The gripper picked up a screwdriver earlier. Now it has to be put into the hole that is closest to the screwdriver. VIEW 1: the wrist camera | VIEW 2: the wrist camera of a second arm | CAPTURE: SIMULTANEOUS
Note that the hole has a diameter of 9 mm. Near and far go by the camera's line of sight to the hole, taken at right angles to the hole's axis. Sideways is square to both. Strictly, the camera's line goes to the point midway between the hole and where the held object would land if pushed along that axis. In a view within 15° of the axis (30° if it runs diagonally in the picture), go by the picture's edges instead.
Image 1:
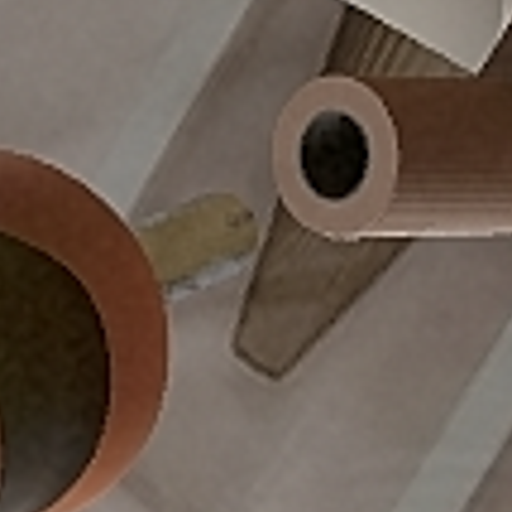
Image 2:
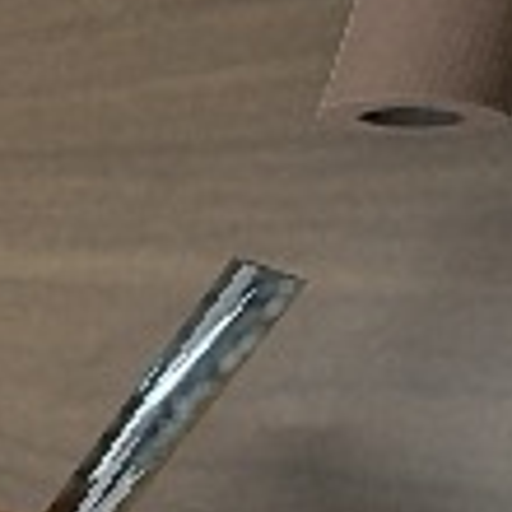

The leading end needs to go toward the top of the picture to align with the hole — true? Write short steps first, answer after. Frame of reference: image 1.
Leading end at [220, 232], hole at [333, 155]
Gap along the axis ≈ 21.4 mm
Pushed straight in, it lands at [352, 229]
Its miss has a component of 74.1 px toward the bottom of the picture
Scale that way ≈ 9.6 px/mm
Offset = 74.1 / 9.6 = 7.7 mm
So: yes
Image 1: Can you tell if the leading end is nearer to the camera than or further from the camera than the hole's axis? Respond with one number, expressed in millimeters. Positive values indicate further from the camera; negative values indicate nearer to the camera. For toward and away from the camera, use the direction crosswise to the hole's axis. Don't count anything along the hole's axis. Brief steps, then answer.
Image 1: leading end at [220, 232], hole at [333, 155]
Image 2: leading end at [270, 269], hole at [409, 118]
Let g be the gap along the axis, d the offset away from image 1's camera, and s the offset downward in image 1
s ≈ 7.7 mm
In image 1 it looks 11.3 mm out along the axis: 0.62 g + 0.79 d - 0.01 s = 11.3
In image 2 it looks 20.3 mm out along the axis: 0.96 g - 0.24 d - 0.12 s = 20.3
Solving: g = 21.5 mm, d = -2.5 mm
So: -2.5
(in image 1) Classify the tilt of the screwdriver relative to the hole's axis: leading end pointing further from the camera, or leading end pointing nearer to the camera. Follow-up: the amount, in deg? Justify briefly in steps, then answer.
Leading end at [220, 232]
30 mm back along its center line: [96, 289]
If it were straight, that would be at [12, 238]
The difference has a component of 70.5 px nearer to the camera
At about 7.88 px/mm, that's 70.5 / 7.88 = 8.9 mm
Its tail end leans asin(8.9 / 30) = 17° that way, so its leading end points further from the camera
So: further, 17 degrees
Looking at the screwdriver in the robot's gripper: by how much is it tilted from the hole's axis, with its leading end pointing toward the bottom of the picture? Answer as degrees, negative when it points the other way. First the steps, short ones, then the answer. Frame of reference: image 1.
Leading end at [220, 232]
30 mm back along its center line: [96, 289]
If it were straight, that would be at [12, 238]
The difference has a component of 51.0 px toward the bottom of the picture
At about 10.94 px/mm, that's 51.0 / 10.94 = 4.7 mm
Its tail end leans asin(4.7 / 30) = 9° that way, so its leading end points toward the top of the picture
So: -9
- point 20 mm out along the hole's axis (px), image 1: [210, 155]
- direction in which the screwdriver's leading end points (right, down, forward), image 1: [0.44, -0.12, 0.89]
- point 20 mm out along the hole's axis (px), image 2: [355, 268]
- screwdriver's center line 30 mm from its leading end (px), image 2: [130, 453]
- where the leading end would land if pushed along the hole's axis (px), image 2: [324, 112]
